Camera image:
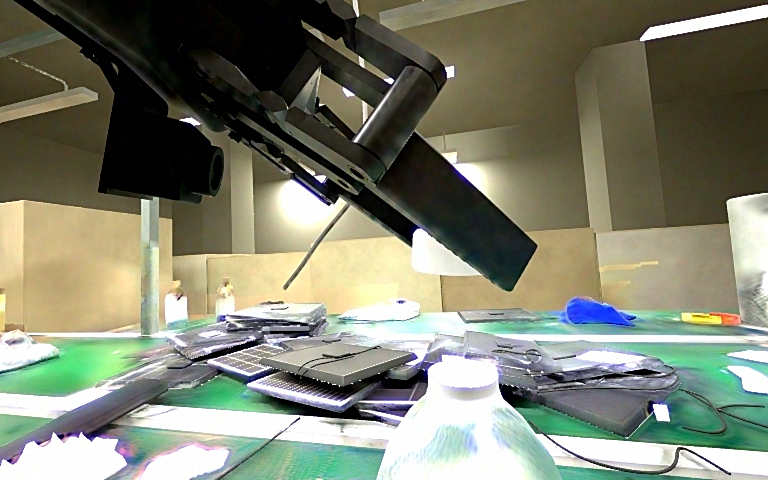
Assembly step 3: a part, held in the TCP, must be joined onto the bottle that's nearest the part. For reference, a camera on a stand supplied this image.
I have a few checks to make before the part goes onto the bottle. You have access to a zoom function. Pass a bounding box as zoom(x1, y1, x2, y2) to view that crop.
zoom(330, 180, 580, 430)
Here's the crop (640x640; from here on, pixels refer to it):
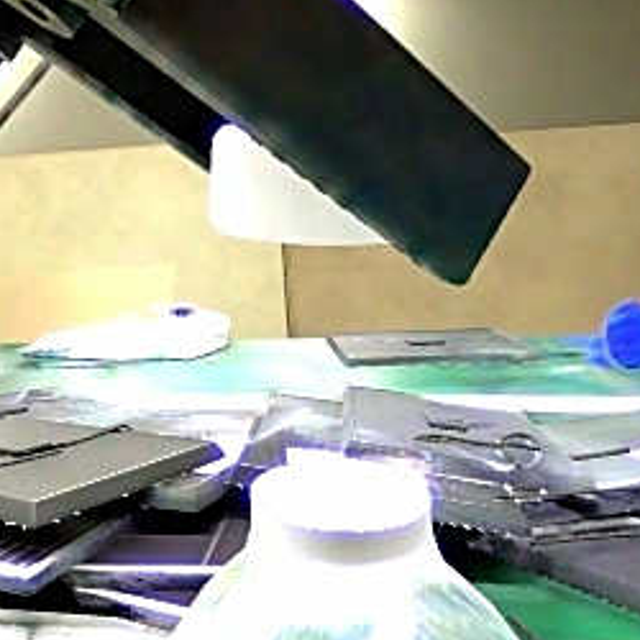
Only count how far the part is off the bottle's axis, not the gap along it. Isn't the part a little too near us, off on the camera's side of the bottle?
Yes
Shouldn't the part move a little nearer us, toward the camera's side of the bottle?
No
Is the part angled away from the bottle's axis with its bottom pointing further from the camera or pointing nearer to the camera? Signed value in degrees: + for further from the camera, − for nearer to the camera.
7
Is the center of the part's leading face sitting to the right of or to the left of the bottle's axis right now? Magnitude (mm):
Left, 0.7 mm
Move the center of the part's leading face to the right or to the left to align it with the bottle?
Right
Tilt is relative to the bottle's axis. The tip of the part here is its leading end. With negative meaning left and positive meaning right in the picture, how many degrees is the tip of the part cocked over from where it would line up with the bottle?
-4°
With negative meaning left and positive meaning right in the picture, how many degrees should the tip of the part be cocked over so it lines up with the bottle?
4°
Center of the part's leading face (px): (314, 225)
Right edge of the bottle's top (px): (430, 495)
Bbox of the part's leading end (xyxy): [211, 210, 425, 245]
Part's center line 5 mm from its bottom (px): (314, 196)
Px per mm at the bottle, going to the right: 5.9
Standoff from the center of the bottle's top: 46.4 mm
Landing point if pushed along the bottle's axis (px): (334, 501)
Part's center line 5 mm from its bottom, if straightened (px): (312, 196)
